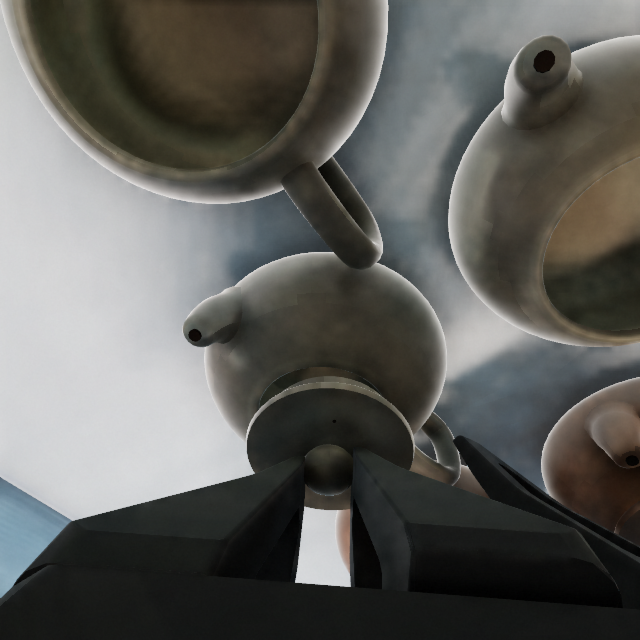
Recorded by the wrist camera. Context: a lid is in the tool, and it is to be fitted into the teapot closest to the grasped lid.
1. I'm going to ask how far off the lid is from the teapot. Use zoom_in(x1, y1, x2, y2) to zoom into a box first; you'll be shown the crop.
zoom_in(210, 290, 450, 530)
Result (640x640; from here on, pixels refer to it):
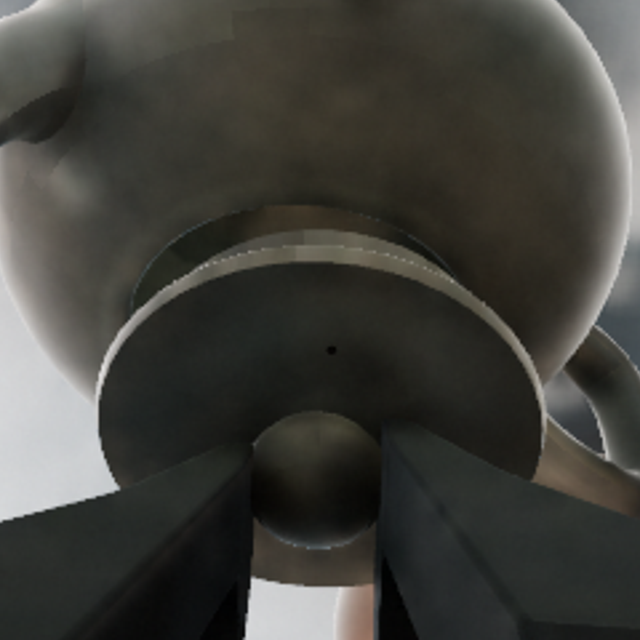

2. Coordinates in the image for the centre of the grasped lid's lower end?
[321, 364]

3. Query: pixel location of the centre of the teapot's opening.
[299, 342]

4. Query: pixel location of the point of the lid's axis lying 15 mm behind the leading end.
[316, 473]

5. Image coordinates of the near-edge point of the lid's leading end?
[329, 226]

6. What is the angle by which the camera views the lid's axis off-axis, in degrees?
42.4

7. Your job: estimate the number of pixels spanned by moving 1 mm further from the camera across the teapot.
6.2

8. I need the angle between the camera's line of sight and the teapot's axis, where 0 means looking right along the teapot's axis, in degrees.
46.5

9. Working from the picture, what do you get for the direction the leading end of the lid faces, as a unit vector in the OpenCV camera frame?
[0.05, -0.49, 0.87]

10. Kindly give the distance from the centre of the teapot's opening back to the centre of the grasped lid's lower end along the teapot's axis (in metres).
0.0083

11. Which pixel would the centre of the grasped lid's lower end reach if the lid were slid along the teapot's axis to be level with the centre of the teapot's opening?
[323, 308]

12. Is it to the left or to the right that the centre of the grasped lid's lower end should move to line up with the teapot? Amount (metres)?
0.0025 m left

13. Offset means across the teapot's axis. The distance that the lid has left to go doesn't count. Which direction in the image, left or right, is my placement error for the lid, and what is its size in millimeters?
Right, 2.5 mm

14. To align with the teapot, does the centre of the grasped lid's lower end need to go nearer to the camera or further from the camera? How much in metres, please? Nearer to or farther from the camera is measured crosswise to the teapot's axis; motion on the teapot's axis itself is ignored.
0.0055 m further

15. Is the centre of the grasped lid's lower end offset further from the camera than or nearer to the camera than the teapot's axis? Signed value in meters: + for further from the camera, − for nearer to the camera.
-0.0055

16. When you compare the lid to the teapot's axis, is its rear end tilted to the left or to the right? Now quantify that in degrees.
0.4 degrees left

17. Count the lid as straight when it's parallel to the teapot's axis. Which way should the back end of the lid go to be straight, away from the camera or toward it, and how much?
Away from the camera, 5.1 degrees.

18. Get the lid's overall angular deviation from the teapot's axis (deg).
5.1
